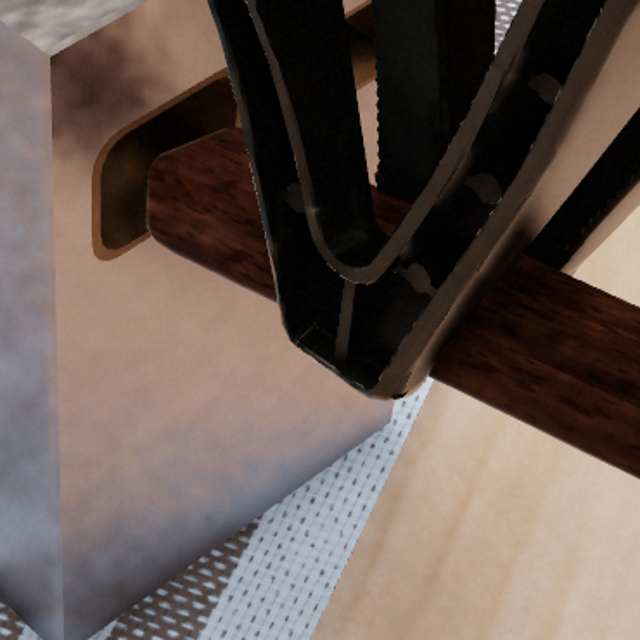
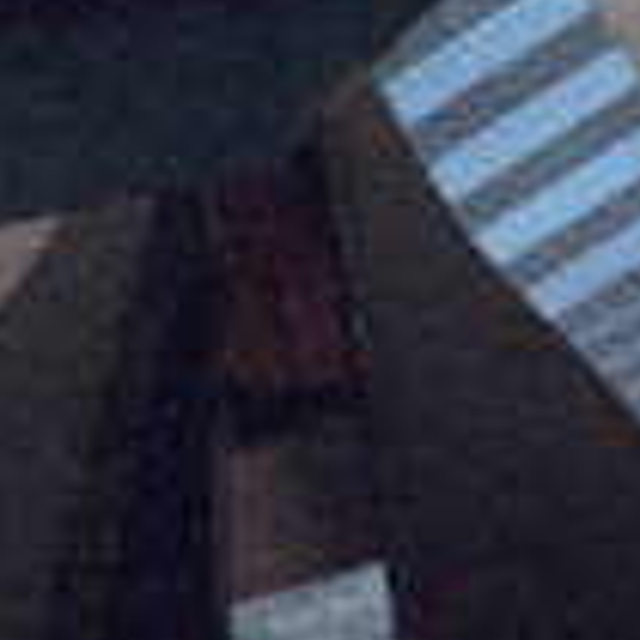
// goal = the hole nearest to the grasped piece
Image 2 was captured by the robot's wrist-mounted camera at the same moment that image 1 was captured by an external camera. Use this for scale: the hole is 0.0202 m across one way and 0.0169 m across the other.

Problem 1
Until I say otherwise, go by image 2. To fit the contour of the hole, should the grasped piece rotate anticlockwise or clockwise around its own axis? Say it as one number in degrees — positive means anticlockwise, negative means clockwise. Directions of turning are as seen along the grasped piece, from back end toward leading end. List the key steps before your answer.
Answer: Across its leading end, its midline runs from [239, 351] to [374, 334]
Matched to the hole, that would run from [242, 363] to [371, 321]
So it's rolled about 12° clockwise
=> 12
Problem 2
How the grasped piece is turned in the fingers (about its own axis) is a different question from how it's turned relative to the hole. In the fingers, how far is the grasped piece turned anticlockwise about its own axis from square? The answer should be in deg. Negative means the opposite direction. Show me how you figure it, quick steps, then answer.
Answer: Across its leading end, its midline runs from [239, 351] to [374, 334]
Square in the fingers, that would run from [239, 350] to [374, 334]
So it's rolled about 0°
=> 0
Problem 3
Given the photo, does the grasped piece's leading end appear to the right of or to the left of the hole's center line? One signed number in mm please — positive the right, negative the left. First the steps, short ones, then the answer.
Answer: Leading end at [307, 342], hole at [289, 360]
Gap along the axis ≈ 4.9 mm
Pushed straight in, it lands at [313, 373]
Its miss has a component of 21.2 px to the right
Scale that way ≈ 9.5 px/mm
Offset = 21.2 / 9.5 = 2.2 mm
=> 2.2
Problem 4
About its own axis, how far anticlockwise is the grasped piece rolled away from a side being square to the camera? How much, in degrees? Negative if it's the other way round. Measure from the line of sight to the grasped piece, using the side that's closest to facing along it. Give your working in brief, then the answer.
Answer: Across its leading end, its midline runs from [239, 351] to [374, 334]
Square to the camera, that would run from [241, 360] to [372, 325]
So it's rolled about 9° clockwise
=> -9
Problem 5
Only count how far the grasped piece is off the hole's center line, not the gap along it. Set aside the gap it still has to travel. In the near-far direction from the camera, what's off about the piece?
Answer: It's too near the camera.
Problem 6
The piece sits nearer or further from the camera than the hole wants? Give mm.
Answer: Nearer, 2.3 mm.
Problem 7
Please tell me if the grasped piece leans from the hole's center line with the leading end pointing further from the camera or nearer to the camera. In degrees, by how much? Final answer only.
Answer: further, 12 degrees
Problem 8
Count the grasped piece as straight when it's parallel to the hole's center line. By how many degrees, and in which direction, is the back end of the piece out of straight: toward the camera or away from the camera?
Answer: 12°, toward the camera
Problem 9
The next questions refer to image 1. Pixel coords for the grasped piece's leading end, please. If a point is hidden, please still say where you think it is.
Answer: [187, 179]
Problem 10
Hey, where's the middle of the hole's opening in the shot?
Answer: [169, 164]
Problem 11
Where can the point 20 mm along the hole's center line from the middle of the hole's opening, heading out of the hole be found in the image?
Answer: [299, 260]
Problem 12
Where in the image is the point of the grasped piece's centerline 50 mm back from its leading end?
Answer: [576, 360]
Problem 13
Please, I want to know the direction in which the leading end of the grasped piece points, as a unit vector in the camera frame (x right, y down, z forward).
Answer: [-0.62, -0.39, 0.68]
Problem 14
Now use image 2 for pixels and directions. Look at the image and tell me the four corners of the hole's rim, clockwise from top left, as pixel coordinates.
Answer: [182, 327], [356, 276], [404, 395], [212, 454]
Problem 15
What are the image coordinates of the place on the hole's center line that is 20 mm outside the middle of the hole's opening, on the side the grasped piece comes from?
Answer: [260, 229]
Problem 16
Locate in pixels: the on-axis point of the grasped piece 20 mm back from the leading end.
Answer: [281, 240]
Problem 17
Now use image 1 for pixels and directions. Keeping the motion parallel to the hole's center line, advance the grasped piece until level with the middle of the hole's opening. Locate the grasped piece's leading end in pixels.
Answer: [156, 156]
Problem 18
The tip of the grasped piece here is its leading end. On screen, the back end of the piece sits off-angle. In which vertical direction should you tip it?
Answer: Down
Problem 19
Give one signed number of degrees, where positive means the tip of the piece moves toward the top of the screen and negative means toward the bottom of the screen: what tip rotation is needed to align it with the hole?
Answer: 9
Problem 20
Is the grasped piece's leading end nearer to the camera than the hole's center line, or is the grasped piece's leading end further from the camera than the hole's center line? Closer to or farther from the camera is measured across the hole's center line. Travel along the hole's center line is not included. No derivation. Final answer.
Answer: nearer
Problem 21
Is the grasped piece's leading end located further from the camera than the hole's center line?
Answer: no
